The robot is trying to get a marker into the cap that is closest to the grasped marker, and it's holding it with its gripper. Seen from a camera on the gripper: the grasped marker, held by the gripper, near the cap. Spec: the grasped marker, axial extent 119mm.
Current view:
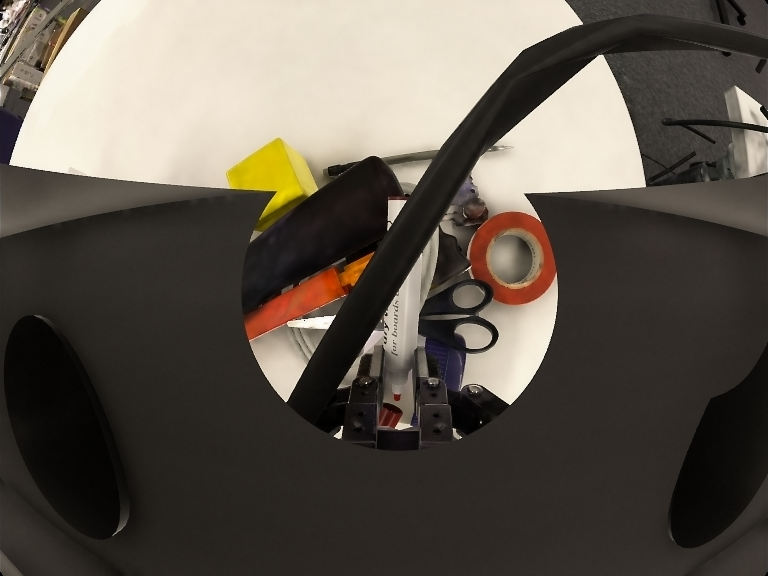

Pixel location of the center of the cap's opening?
(392, 408)
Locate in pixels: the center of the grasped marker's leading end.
(396, 400)
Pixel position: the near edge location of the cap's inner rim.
(391, 411)
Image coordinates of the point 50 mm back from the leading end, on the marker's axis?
(401, 324)
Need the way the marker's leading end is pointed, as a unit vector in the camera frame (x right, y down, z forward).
[-0.03, 0.97, 0.23]
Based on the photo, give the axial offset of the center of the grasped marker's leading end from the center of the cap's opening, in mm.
6.5 mm
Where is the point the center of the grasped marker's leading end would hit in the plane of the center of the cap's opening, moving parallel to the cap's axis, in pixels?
(392, 409)
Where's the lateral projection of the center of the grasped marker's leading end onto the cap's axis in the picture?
(396, 399)
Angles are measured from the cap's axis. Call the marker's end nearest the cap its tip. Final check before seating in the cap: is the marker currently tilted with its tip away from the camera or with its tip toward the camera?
It is tilted with its tip 18° away from the camera.
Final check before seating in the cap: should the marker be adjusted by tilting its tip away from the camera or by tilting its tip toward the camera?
It should be adjusted by tilting its tip 18° toward the camera.
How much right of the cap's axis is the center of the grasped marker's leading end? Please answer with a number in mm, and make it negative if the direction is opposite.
+0.3
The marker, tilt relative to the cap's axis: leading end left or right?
Right
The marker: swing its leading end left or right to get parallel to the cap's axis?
Left
